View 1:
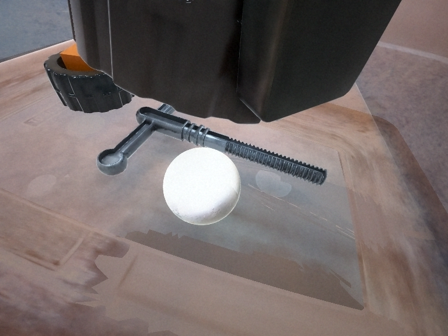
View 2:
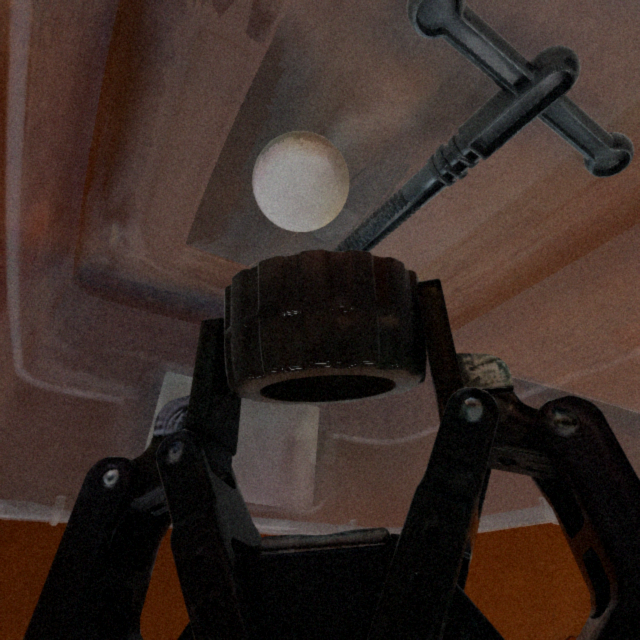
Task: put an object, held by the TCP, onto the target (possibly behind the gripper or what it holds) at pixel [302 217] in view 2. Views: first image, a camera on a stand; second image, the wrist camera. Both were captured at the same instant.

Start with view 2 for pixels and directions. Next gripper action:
Tilt the object's tail end 14° nearer to the camera, pivoting on its leading end. Move the object 6 mm to the left. Then slide it straight on.
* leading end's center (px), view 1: (199, 68)
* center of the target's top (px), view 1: (202, 158)
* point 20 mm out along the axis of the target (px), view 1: (202, 117)
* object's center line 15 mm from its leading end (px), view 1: (212, 7)
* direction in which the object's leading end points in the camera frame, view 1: [-0.31, 0.69, 0.65]
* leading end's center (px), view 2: (322, 292)
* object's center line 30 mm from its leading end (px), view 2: (327, 384)
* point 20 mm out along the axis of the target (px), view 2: (303, 259)
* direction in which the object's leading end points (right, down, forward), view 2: [-0.05, -0.94, 0.33]
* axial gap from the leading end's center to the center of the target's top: 34 mm
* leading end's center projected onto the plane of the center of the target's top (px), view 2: (317, 216)
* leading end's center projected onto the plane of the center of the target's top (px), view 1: (200, 149)
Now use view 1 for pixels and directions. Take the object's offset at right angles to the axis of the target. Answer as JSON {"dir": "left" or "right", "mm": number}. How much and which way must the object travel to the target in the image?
{"dir": "right", "mm": 1}
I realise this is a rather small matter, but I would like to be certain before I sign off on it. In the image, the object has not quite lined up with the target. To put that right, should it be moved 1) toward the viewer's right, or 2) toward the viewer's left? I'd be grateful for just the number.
1
